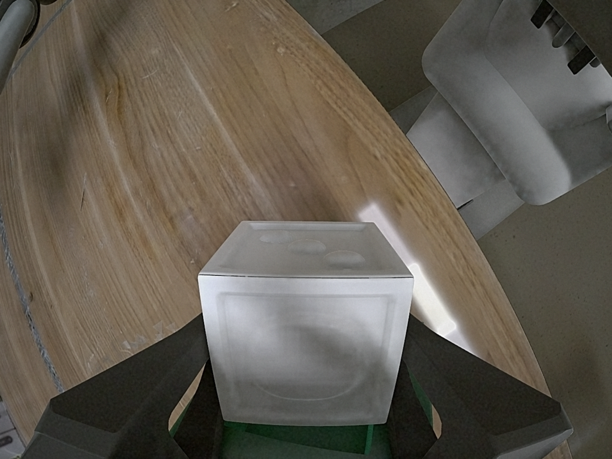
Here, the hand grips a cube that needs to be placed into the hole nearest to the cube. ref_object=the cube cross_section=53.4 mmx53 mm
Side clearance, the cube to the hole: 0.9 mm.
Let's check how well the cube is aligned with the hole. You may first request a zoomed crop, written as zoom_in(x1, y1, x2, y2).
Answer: zoom_in(180, 139, 500, 459)
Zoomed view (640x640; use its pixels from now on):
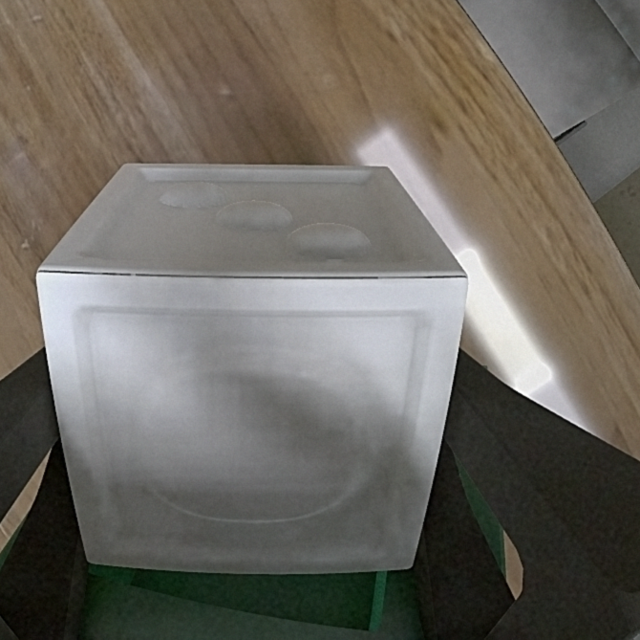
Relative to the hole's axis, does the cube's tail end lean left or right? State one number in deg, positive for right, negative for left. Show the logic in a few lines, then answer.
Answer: Leading end at [251, 470]
50 mm back along its center line: [254, 225]
If it were straight, that would be at [249, 236]
The difference has a component of 4.6 px right
At about 6.54 px/mm, that's 4.6 / 6.54 = 0.7 mm
Its tail end leans asin(0.7 / 50) = 1° that way, so its leading end points left
So: 1
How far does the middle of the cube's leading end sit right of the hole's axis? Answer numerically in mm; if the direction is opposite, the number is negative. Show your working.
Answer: Leading end at [251, 470], hole at [254, 493]
Gap along the axis ≈ 6.9 mm
Pushed straight in, it lands at [252, 493]
Its miss has a component of 2.7 px left
Scale that way ≈ 5.07 px/mm
Offset = 2.7 / 5.07 = 0.5 mm
So: -0.5
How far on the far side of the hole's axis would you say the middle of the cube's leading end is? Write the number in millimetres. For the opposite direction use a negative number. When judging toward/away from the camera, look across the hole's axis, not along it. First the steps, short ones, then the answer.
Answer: Leading end at [251, 470], hole at [254, 493]
Gap along the axis ≈ 6.9 mm
Pushed straight in, it lands at [252, 493]
Its miss has a component of 0.0 px closer to the camera
Scale that way ≈ 3.67 px/mm
Offset = 0.0 / 3.67 = 0.0 mm
So: 0.0
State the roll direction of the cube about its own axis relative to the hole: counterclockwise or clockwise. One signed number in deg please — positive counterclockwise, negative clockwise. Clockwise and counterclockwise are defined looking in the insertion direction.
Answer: 13
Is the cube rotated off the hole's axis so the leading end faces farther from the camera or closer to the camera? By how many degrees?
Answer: Closer, 5 degrees
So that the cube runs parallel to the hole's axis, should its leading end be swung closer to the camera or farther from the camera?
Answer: Farther
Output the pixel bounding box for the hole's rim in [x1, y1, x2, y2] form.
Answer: [69, 389, 401, 632]
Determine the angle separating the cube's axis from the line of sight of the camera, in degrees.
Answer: 48 degrees
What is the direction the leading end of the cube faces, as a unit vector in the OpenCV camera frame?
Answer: [-0.01, 0.96, 0.27]
